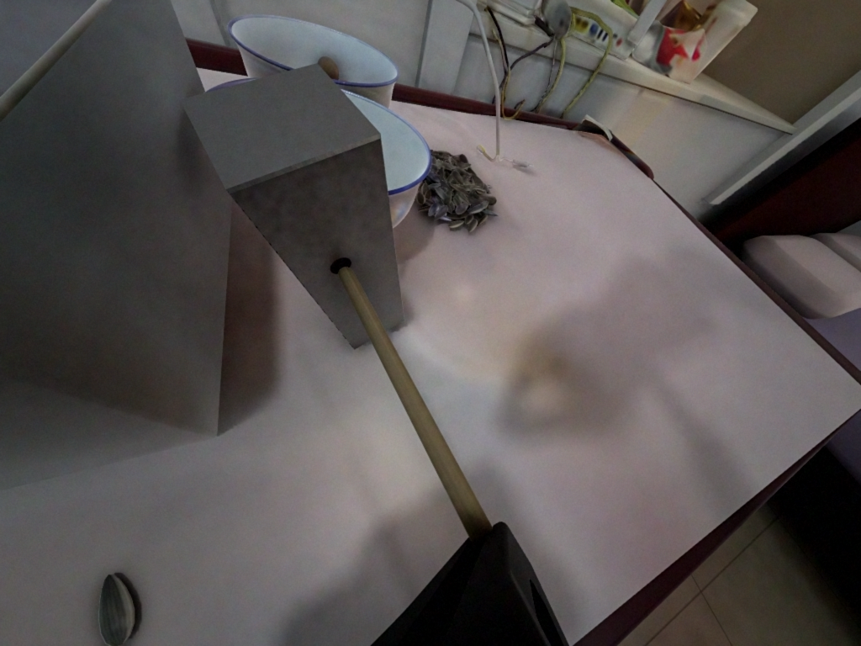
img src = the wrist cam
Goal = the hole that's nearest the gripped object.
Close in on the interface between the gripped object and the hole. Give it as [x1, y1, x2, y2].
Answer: [300, 230, 400, 330]
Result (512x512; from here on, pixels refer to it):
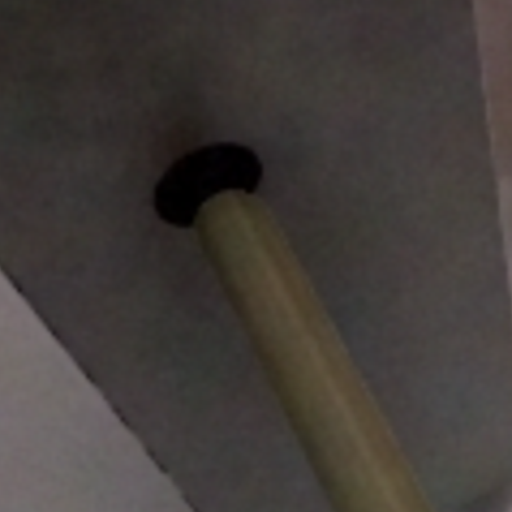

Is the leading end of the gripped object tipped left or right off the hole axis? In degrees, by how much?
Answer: right, 4 deg

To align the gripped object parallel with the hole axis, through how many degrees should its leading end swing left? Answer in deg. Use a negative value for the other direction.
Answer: 4

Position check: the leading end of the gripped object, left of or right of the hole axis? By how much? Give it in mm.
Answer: right, 0.1 mm

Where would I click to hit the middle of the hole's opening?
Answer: (208, 186)

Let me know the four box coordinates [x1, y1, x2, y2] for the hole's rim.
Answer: [158, 147, 256, 223]

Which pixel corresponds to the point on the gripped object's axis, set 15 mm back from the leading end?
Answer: (309, 372)

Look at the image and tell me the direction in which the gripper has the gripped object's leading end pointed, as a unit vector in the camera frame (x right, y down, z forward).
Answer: [-0.49, -0.83, 0.26]

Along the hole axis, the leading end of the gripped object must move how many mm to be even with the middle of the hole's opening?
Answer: 1.6 mm

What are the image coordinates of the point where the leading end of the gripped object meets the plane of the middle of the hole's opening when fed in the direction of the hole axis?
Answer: (212, 190)
